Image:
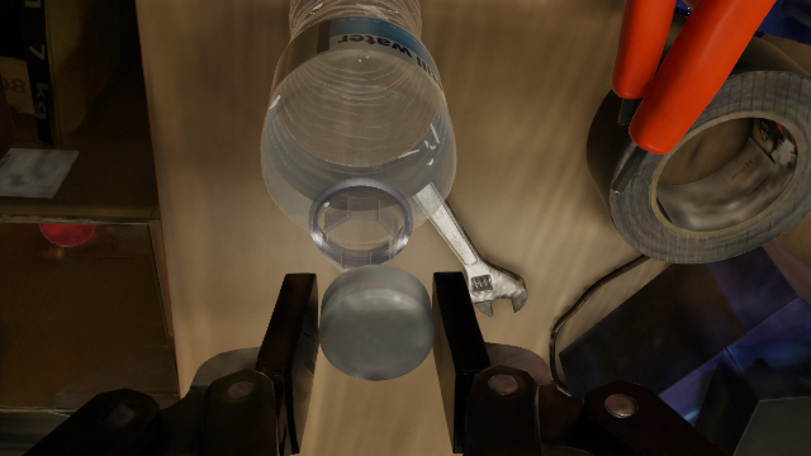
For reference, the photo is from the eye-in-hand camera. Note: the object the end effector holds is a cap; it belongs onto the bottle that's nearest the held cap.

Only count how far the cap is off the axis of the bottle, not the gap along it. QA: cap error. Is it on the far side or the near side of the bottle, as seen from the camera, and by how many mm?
Near side, 1.8 mm

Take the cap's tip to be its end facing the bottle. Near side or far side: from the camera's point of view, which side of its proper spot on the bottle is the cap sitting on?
Near side

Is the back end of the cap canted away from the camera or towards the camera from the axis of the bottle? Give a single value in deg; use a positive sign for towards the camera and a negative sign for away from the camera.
7

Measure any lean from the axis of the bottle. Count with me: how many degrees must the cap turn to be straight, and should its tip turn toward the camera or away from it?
7 degrees, toward the camera.
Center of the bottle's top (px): (359, 245)
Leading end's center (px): (376, 310)
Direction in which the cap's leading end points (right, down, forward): [-0.04, -0.53, 0.85]
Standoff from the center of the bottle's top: 25.8 mm
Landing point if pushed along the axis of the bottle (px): (374, 240)
